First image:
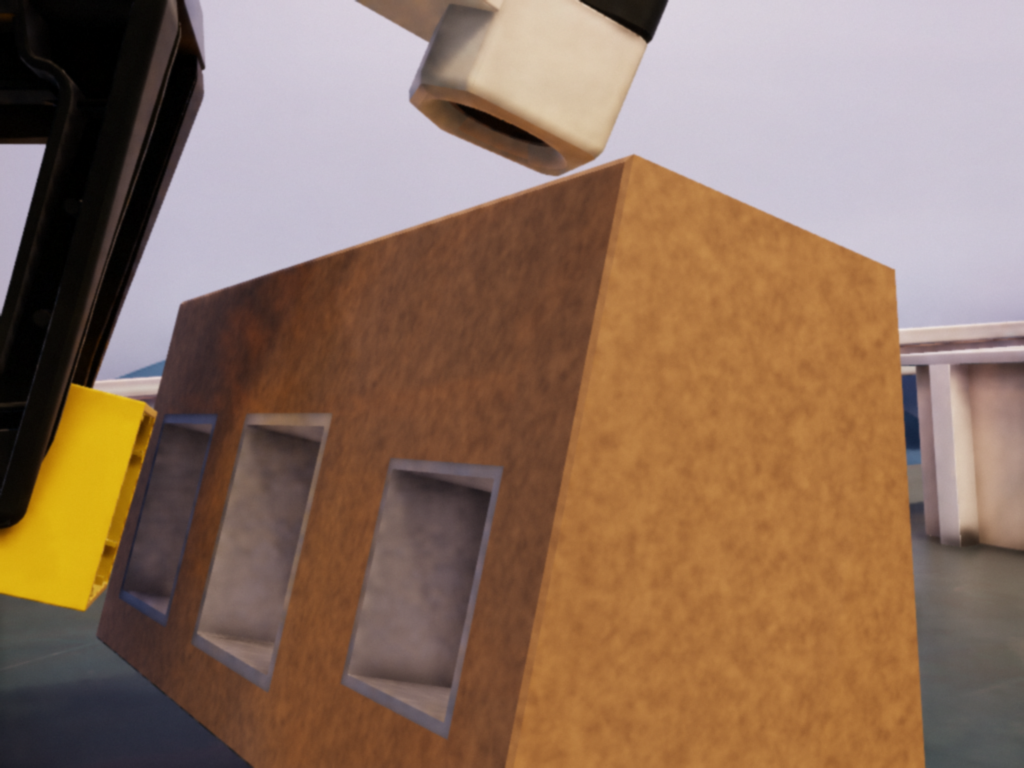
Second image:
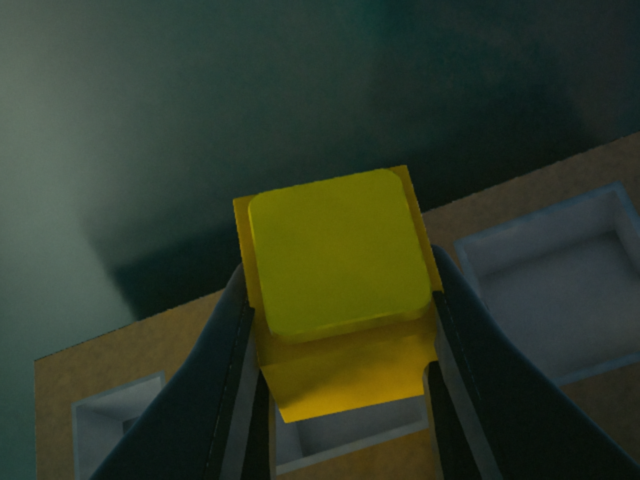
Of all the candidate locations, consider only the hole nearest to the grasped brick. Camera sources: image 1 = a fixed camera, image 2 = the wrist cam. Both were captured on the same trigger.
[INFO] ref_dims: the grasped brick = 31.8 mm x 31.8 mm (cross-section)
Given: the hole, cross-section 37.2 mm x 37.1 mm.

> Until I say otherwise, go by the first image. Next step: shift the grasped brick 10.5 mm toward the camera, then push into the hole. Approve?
Not yet. Swing the grasped brick's rear end 3° down in the image and 17° toward the camera, pivoting on its leading end. Then make that move, and slide it straight in.
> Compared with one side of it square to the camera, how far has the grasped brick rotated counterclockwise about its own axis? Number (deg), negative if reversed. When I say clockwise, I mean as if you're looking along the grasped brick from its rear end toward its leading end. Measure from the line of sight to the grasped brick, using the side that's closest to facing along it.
-3
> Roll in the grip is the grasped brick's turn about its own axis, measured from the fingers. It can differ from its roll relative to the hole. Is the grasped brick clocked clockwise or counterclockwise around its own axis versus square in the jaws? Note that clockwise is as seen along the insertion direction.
counterclockwise
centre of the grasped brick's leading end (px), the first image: (124, 502)
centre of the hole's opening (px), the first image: (256, 537)
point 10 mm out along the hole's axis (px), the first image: (195, 526)
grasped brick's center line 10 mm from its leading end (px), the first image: (61, 487)
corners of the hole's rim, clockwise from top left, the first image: (247, 424), (324, 426), (267, 676), (196, 633)
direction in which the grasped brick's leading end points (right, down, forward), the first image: [0.94, 0.27, 0.22]
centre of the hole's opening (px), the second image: (328, 368)
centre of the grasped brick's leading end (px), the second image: (344, 336)
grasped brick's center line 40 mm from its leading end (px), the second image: (337, 255)
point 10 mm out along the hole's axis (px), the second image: (314, 357)
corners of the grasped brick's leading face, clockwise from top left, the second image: (261, 284), (399, 256), (436, 392), (284, 423)
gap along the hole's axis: 19.1 mm
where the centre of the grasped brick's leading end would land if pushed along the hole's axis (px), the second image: (370, 359)
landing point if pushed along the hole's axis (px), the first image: (238, 524)
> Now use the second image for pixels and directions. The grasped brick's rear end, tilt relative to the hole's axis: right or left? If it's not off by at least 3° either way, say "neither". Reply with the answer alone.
right
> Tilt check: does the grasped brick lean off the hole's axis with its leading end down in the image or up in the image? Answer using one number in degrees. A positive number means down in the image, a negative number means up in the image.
2
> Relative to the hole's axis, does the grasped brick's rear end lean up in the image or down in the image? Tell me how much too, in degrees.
up, 2°
